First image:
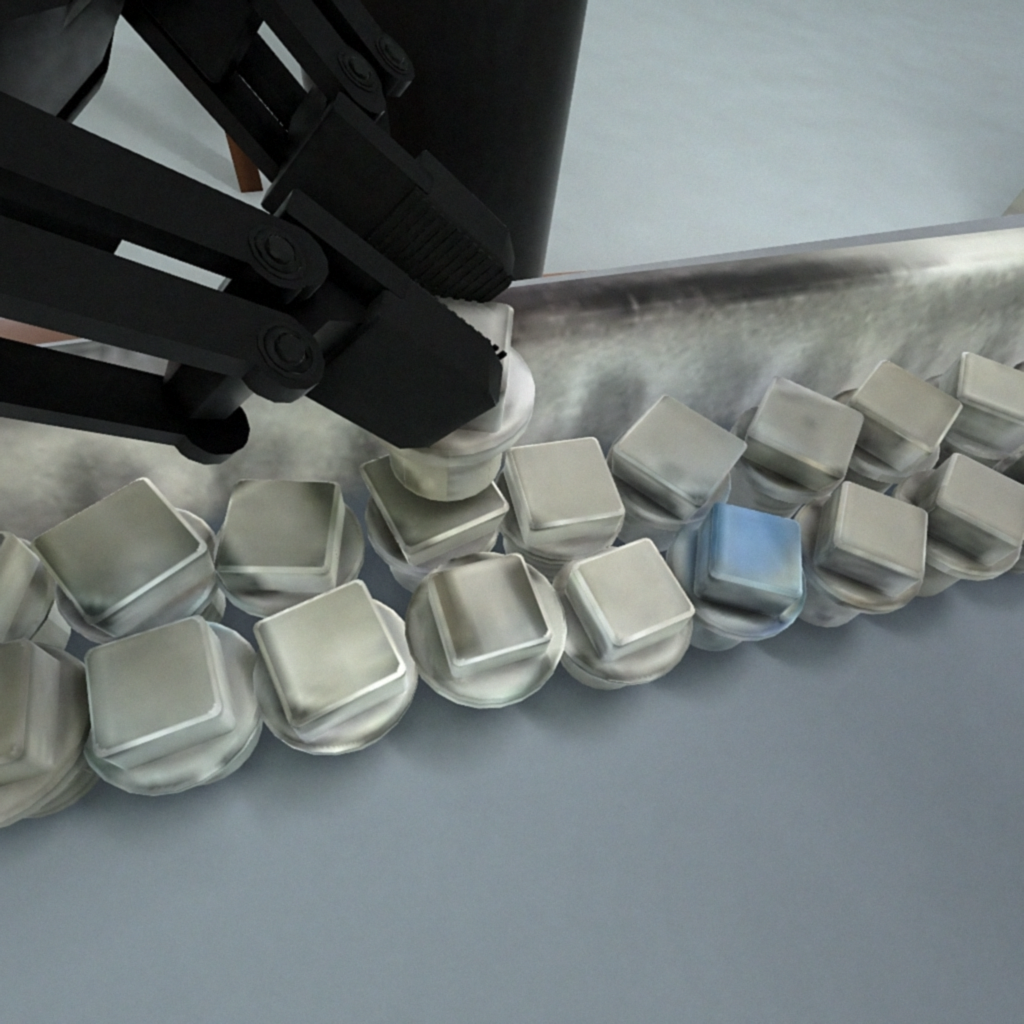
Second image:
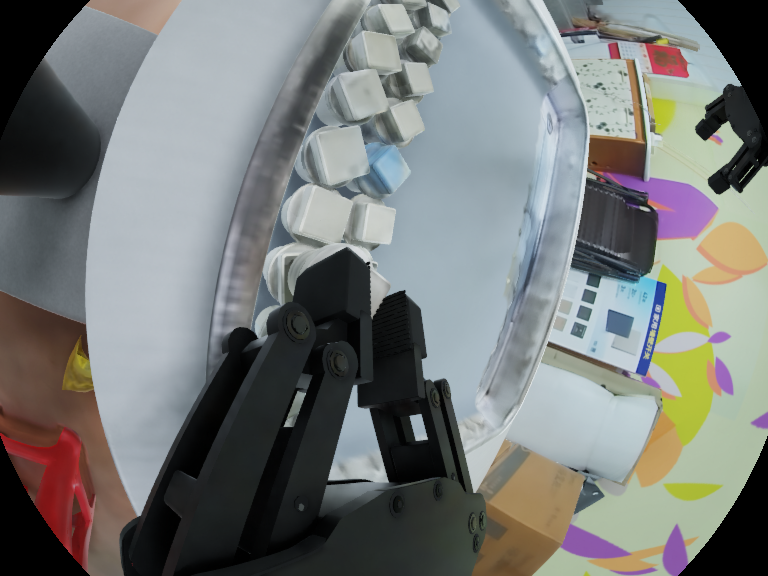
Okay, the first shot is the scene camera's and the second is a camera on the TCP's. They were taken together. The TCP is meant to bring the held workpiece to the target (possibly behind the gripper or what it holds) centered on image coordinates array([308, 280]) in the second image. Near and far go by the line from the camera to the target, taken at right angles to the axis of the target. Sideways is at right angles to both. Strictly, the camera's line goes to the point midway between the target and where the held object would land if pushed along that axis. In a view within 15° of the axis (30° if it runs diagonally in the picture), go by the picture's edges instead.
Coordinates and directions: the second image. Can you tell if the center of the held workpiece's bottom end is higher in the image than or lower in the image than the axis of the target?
higher

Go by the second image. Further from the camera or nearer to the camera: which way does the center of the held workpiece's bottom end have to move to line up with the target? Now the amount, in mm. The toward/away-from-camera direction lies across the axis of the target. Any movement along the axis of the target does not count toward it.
further, 2.5 mm

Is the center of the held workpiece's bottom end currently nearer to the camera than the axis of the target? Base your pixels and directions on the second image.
yes

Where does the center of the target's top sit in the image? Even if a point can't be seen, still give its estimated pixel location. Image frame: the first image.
(433, 485)

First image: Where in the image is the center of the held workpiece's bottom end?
(445, 457)

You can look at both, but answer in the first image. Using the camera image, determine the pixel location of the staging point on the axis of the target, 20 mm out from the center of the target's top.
(433, 411)

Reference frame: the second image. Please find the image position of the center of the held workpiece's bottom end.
(312, 276)

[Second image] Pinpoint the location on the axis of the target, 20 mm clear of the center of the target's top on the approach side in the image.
(337, 295)

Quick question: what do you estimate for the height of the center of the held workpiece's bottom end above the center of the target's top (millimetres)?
5.0 mm

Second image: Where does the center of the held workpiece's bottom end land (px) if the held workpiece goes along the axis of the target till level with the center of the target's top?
(305, 273)

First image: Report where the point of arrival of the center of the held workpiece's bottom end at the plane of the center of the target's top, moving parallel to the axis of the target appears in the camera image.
(445, 474)
